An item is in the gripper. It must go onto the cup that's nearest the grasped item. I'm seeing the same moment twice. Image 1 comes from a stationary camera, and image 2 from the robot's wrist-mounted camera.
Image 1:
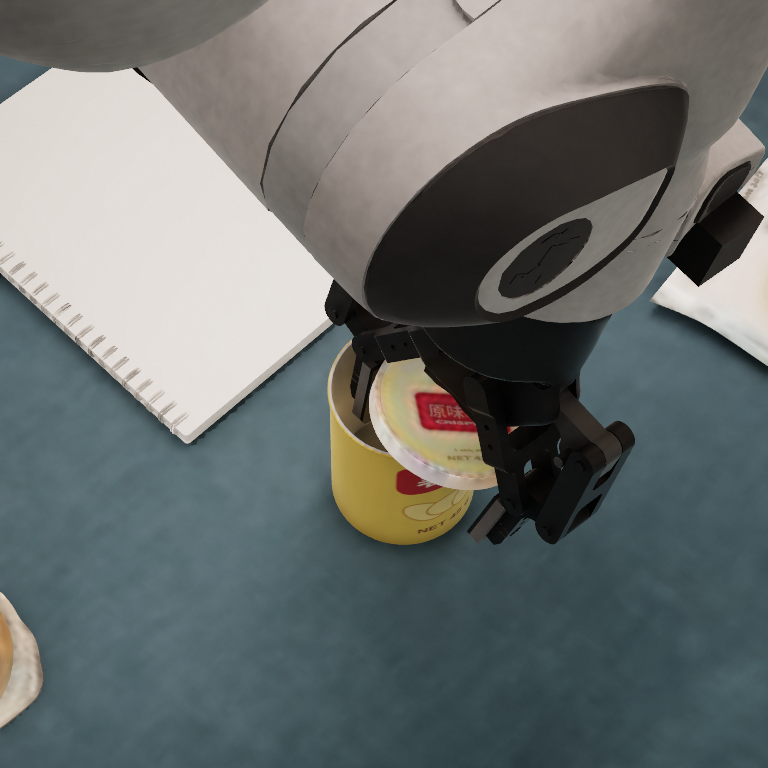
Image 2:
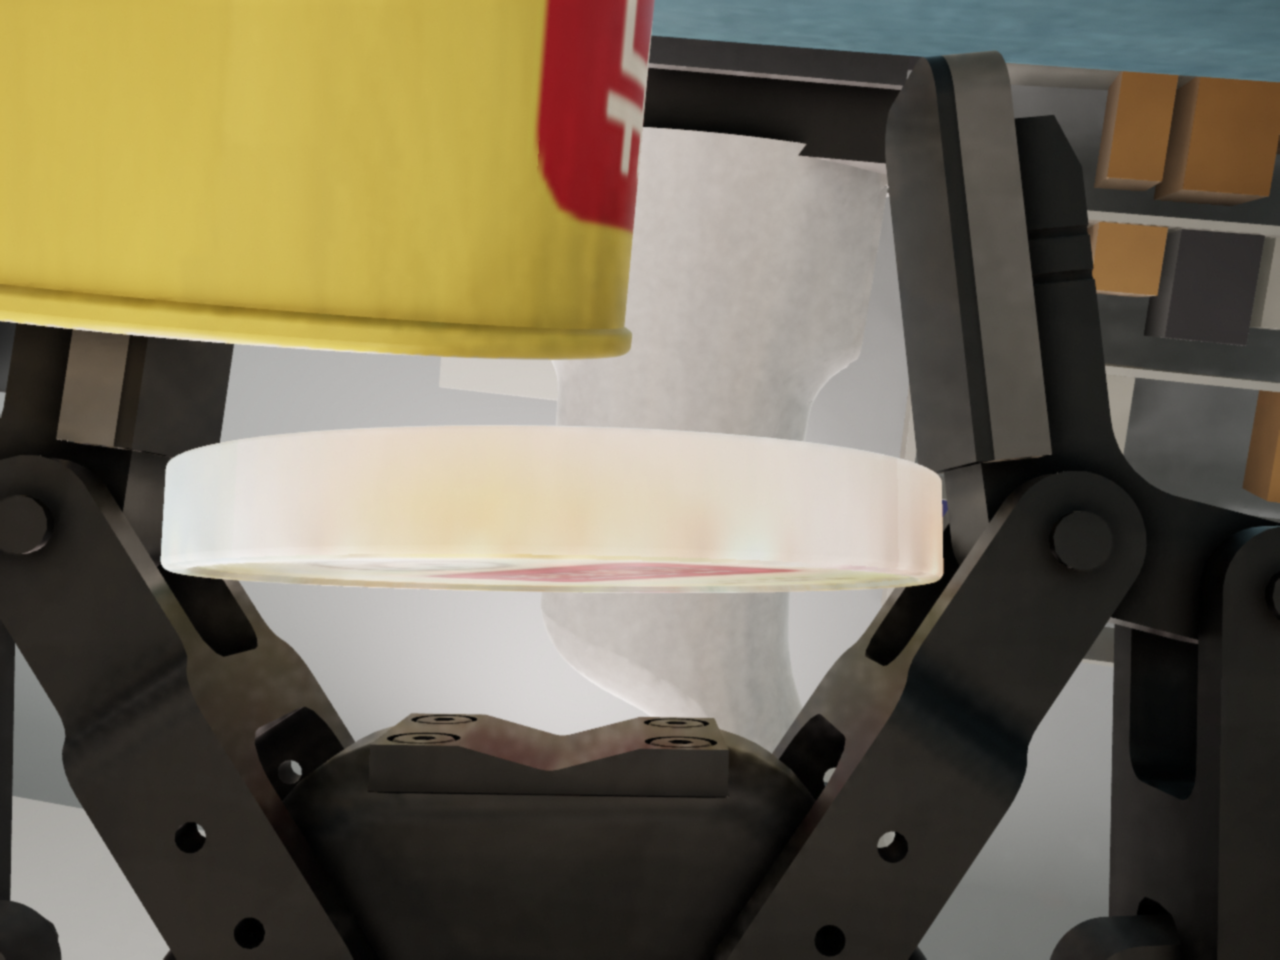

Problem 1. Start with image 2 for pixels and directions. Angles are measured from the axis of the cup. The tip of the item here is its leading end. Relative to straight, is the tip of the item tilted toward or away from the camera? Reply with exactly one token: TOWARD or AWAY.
AWAY

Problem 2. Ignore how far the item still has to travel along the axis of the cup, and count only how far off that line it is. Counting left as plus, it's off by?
-27.9 mm
